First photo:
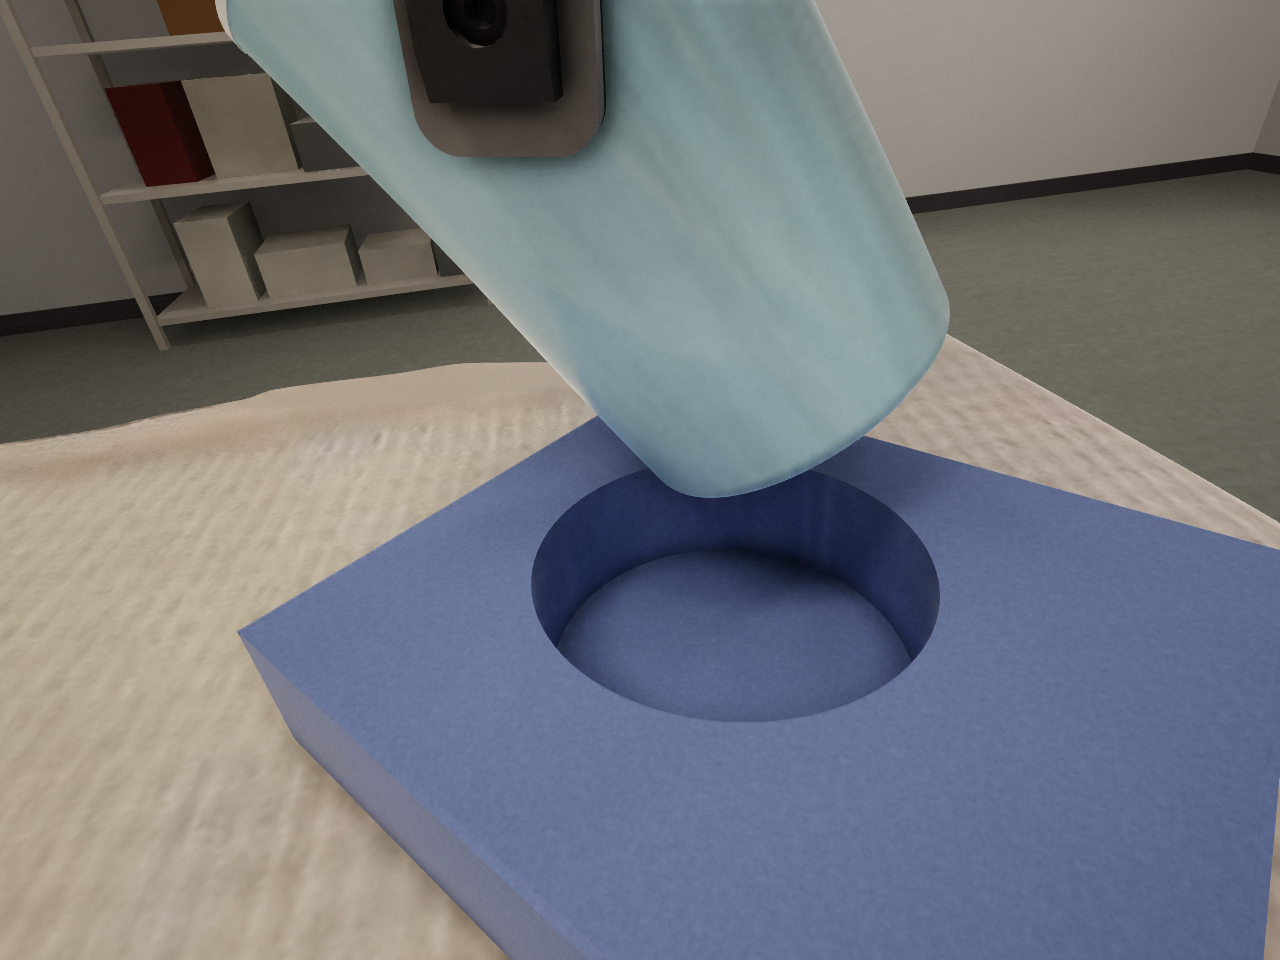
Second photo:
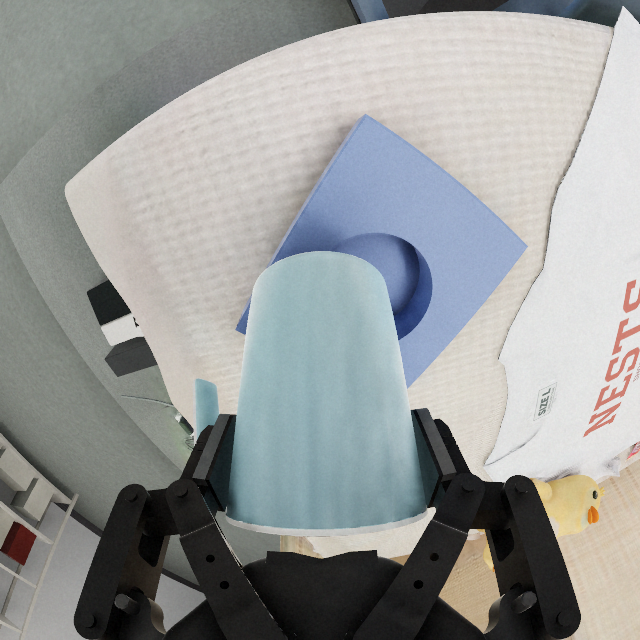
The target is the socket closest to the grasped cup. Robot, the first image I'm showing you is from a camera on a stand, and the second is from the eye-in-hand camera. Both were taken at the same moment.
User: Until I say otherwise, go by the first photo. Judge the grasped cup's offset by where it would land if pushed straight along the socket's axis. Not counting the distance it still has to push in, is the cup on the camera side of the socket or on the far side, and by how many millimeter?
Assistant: On the far side, 30.1 mm.
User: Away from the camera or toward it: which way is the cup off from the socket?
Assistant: away
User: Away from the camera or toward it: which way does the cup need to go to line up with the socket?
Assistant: toward
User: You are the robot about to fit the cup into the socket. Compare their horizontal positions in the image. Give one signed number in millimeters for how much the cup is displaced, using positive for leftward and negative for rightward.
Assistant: -12.6 mm
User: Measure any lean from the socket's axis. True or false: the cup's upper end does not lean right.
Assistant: true
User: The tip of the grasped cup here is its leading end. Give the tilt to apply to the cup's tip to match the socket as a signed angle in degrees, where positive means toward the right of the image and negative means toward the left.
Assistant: -33°
